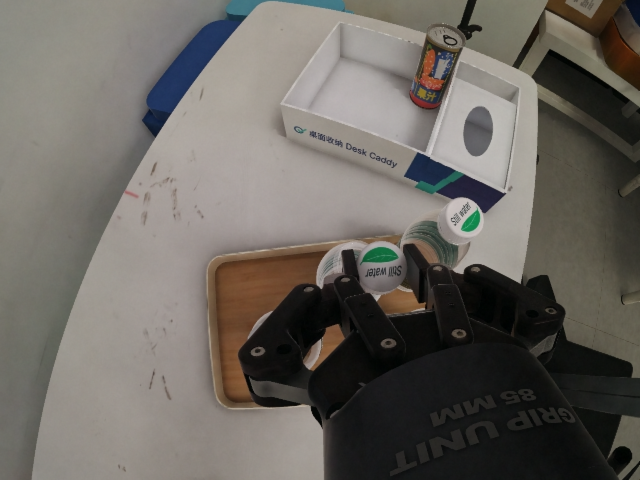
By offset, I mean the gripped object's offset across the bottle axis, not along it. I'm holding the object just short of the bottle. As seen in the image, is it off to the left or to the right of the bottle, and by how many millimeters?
To the right, 14 mm

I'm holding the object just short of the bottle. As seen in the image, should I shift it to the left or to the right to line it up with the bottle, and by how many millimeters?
To the left, 14 mm

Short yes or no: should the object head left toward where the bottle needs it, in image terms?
Yes

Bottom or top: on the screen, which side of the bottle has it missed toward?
bottom
